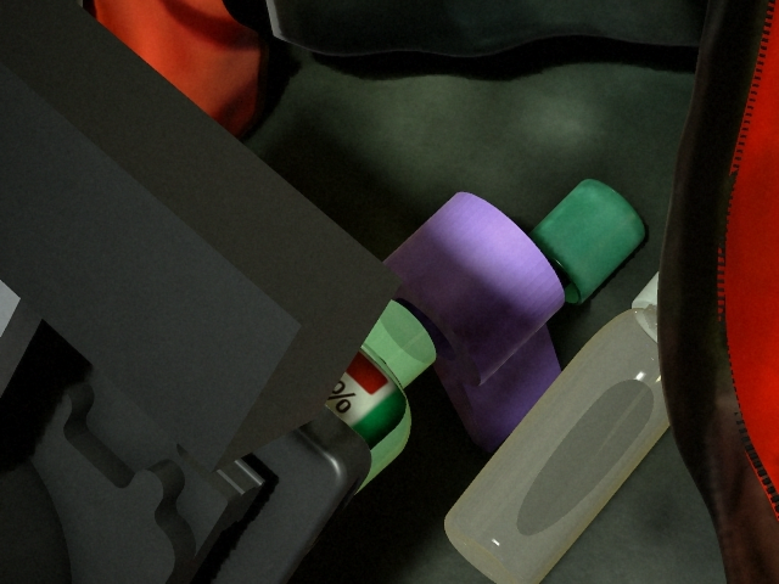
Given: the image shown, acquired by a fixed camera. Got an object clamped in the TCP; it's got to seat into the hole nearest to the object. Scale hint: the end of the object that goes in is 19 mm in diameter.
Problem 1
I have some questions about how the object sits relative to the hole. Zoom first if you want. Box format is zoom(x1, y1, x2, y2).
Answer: zoom(300, 230, 520, 450)
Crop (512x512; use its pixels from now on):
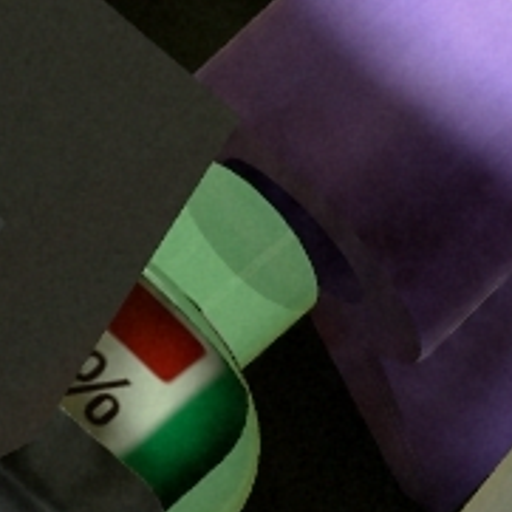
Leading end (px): [248, 234]
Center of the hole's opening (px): [292, 231]
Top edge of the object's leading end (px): [184, 163]
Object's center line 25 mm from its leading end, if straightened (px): [66, 406]
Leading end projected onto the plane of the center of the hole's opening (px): [279, 205]
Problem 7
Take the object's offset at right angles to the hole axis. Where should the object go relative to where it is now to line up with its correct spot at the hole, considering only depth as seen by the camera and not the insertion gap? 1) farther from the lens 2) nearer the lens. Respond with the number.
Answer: 1
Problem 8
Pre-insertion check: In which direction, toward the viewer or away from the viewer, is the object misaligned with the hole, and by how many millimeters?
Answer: Toward the viewer, 3 mm
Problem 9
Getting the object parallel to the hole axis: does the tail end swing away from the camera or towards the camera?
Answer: Away
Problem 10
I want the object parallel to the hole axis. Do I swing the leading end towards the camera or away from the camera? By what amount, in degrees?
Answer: Towards, 9°
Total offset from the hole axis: 4 mm
